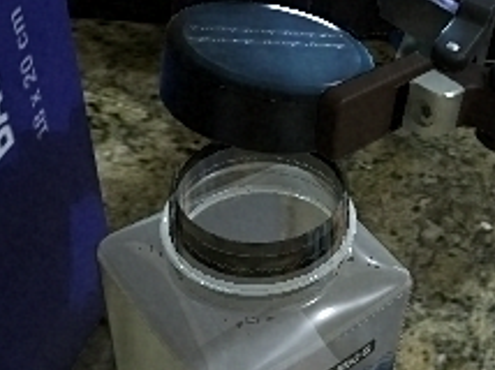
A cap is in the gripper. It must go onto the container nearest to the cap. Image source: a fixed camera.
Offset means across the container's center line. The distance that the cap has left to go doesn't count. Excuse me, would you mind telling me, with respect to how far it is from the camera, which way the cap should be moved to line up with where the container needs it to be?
Nearer the camera
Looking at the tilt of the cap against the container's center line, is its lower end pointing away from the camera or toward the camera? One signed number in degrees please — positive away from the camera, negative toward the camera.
-10
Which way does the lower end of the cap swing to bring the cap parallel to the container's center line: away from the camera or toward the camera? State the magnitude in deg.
10° away
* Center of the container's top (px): [263, 183]
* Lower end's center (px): [264, 102]
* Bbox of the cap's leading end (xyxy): [158, 56, 360, 155]
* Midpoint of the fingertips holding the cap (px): [241, 81]
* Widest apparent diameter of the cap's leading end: 204 px
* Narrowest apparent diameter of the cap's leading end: 94 px
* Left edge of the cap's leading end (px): [158, 86]
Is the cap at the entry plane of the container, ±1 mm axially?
No
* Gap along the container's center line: 19.6 mm
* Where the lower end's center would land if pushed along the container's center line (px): [264, 151]
